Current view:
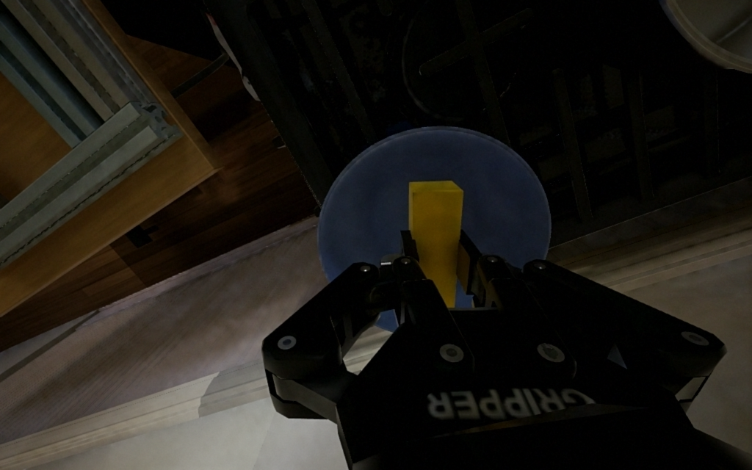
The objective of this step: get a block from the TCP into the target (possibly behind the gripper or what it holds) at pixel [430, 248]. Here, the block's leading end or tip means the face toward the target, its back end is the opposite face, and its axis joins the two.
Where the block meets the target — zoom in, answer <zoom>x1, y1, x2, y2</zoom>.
<zoom>200, 50, 620, 470</zoom>
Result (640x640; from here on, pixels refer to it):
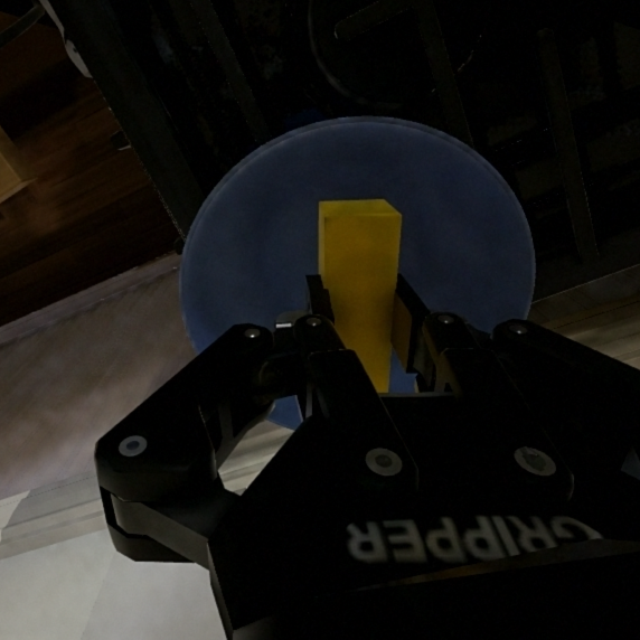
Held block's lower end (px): (348, 293)
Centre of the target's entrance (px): (351, 303)
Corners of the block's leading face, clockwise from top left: (318, 201), (384, 198), (373, 372), (318, 373)
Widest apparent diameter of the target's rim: 350 px
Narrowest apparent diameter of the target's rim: 309 px
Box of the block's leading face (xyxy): [318, 198, 384, 373]
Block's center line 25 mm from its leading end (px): (357, 320)
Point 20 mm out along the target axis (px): (357, 322)
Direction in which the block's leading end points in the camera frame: [0.04, -0.37, 0.93]
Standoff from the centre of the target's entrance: 20.0 mm
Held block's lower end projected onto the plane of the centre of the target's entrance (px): (343, 276)
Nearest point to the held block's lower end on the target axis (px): (357, 322)
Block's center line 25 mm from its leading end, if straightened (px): (356, 321)

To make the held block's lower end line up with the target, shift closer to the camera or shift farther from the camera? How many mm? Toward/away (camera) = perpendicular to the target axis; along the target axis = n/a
Farther, 15.0 mm

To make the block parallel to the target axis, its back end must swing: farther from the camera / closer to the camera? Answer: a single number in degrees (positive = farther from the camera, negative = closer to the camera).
1
